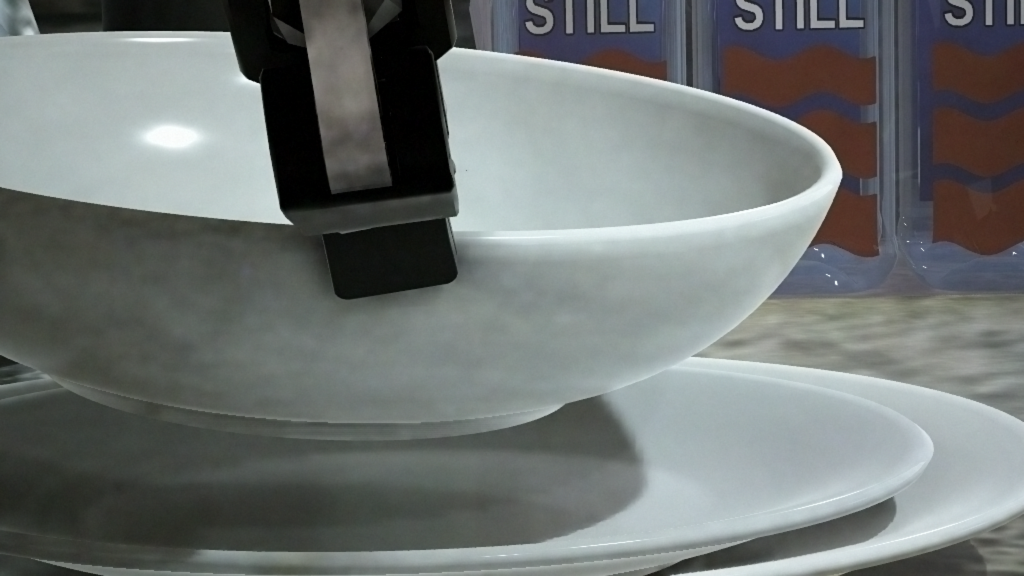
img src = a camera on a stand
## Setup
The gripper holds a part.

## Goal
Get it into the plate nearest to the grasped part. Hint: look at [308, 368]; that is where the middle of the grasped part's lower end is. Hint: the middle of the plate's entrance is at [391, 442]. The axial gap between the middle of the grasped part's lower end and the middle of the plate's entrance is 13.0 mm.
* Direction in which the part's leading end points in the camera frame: [-0.07, 0.97, 0.22]
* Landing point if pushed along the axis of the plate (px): [310, 431]
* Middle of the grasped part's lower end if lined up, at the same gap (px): [390, 378]
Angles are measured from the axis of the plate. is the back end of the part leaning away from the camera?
no
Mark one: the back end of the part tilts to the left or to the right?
right
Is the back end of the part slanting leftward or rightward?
It slants rightward.
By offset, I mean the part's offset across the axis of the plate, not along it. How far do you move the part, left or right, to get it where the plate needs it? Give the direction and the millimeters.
16.5 mm right
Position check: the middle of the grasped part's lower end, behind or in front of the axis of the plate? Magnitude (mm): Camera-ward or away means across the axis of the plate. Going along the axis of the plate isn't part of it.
15.3 mm behind
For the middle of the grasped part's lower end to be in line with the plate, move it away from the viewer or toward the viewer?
Toward
